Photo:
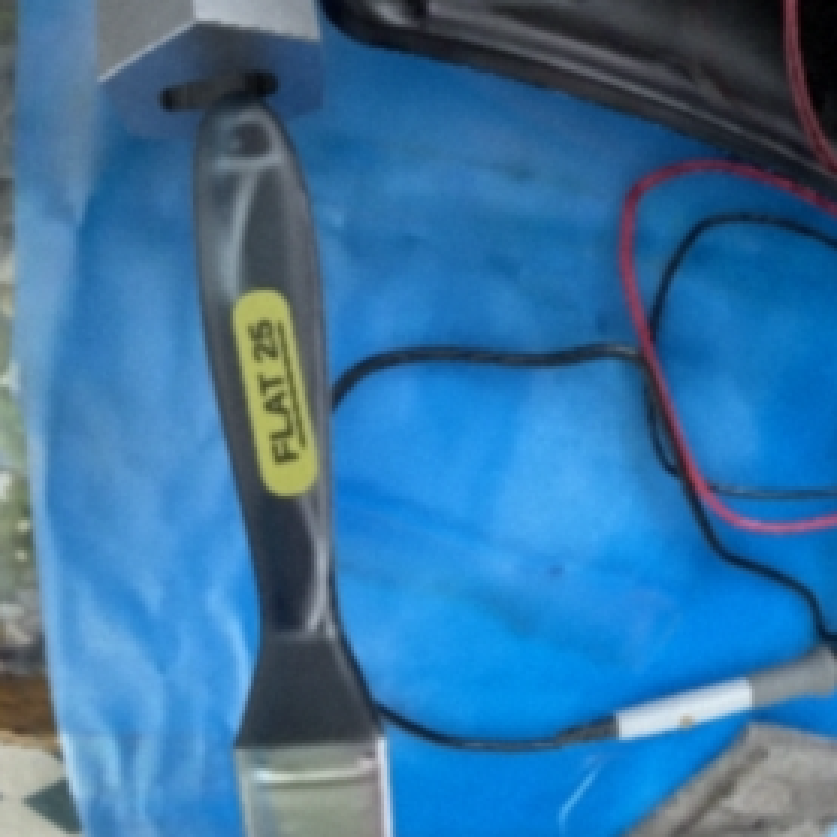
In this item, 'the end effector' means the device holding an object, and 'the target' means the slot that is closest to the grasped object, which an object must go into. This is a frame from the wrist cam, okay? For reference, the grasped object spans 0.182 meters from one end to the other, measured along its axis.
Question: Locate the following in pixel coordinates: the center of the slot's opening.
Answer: (218, 91)
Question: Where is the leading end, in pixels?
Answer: (234, 92)
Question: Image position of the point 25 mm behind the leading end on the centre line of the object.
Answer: (251, 217)
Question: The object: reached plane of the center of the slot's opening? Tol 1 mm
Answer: yes
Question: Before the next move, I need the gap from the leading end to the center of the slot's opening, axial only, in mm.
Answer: 1
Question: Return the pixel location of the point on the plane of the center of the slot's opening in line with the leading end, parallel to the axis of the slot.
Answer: (234, 90)
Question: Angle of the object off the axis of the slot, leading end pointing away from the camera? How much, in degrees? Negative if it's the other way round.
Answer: -3
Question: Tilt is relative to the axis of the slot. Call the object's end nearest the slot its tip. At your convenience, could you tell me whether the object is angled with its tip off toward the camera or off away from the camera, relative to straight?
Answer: Toward
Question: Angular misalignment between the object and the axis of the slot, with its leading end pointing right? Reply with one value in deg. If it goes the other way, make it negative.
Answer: 0
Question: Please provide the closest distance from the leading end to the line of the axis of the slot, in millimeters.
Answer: 3
